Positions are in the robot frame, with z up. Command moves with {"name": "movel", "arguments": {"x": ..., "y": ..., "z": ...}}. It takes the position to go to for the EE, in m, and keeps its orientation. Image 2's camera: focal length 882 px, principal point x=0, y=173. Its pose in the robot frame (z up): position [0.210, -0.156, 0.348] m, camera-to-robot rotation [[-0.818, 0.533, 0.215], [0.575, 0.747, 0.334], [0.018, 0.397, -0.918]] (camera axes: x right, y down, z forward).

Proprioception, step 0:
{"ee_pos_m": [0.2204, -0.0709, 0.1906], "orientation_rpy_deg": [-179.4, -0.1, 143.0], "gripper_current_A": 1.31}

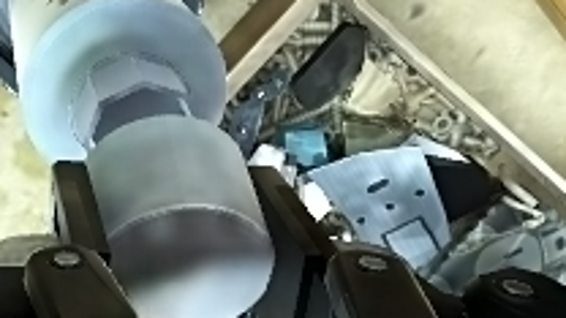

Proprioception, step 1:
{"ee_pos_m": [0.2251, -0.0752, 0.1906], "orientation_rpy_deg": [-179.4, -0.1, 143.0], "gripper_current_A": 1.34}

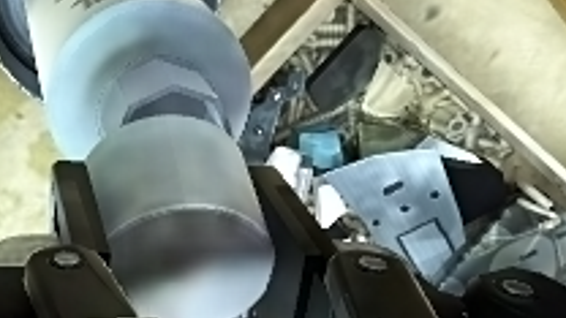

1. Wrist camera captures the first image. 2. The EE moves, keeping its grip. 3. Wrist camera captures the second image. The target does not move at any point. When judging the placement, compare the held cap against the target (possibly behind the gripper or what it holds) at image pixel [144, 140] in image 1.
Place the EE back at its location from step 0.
{"name": "movel", "arguments": {"x": 0.2204, "y": -0.0709, "z": 0.1906}}
